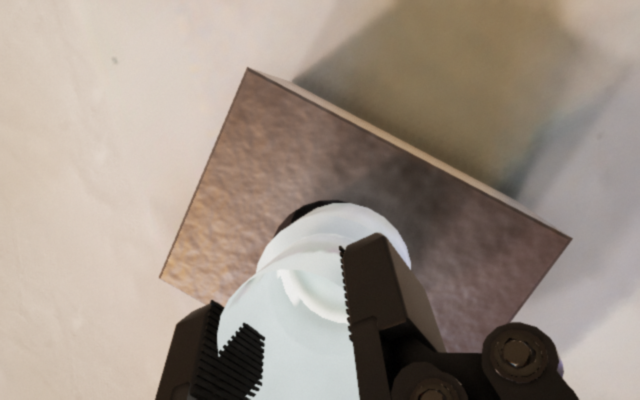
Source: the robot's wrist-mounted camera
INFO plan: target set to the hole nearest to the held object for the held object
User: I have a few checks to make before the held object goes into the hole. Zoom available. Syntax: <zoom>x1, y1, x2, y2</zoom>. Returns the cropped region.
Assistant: <zoom>170, 80, 490, 400</zoom>
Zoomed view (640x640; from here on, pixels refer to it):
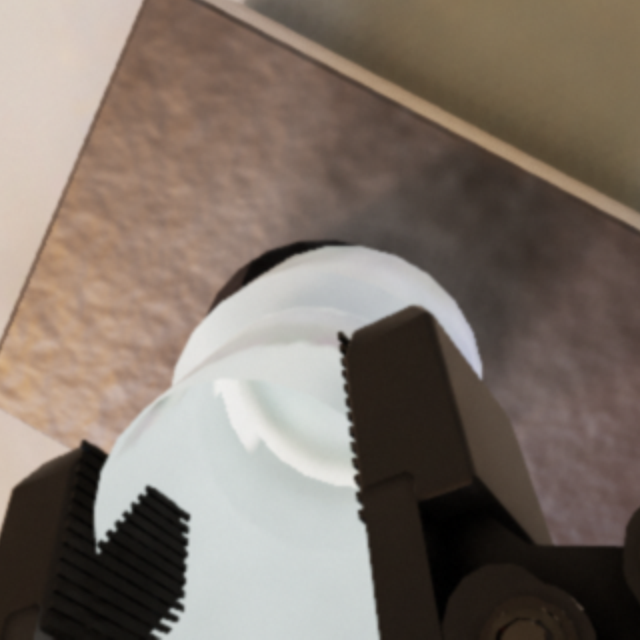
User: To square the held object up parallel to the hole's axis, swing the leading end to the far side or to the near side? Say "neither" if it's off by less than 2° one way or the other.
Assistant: neither
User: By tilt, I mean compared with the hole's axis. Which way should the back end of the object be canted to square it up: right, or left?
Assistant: It should be canted right.
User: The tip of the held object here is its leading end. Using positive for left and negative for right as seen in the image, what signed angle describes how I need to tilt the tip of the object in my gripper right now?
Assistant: 5°
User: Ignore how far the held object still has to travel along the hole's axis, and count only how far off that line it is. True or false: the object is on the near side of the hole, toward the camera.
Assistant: True
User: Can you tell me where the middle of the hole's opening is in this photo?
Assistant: (322, 371)
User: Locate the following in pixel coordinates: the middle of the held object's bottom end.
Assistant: (348, 375)
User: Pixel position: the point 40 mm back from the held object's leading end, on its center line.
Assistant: (266, 520)
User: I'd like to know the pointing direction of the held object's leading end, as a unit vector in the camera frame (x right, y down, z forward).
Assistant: [0.25, -0.17, 0.95]
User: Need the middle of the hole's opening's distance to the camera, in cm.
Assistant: 11.7 cm
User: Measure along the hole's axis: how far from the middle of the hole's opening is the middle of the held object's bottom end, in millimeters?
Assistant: 4.8 mm
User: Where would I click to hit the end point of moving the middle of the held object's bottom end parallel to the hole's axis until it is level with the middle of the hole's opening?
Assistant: (351, 362)
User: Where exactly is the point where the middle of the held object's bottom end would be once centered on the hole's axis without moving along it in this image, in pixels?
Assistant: (317, 383)
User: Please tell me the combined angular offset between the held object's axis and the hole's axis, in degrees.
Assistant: 5°
